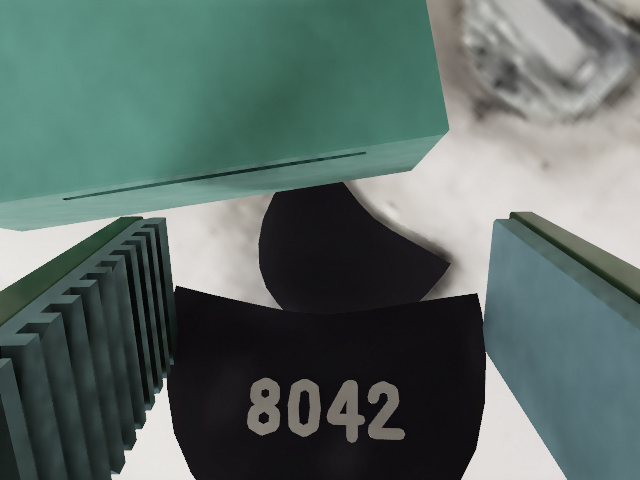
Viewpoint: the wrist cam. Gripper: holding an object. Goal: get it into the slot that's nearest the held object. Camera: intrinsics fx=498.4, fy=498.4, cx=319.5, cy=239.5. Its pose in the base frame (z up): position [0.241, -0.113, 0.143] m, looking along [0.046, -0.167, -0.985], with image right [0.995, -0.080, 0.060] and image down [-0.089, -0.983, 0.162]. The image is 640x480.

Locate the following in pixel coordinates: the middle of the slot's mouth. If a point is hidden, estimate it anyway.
(215, 175)
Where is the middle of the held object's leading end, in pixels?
(326, 287)
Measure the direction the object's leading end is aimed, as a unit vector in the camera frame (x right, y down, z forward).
[0.04, -0.94, 0.33]
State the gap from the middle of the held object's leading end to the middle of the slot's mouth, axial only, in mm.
23
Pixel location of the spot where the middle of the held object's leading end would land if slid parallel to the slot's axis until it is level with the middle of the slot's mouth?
(306, 161)
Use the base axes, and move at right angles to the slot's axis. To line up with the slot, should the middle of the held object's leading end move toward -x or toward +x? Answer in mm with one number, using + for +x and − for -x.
-16
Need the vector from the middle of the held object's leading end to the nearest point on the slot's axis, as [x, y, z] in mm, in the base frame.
[-16.2, -1.1, 0.0]
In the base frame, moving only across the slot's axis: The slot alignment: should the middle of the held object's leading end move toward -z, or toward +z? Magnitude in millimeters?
0 mm
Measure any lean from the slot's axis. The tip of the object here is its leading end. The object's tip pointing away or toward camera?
away
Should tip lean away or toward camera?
toward
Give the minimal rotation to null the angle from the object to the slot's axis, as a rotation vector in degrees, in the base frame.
[14, 4, 11]
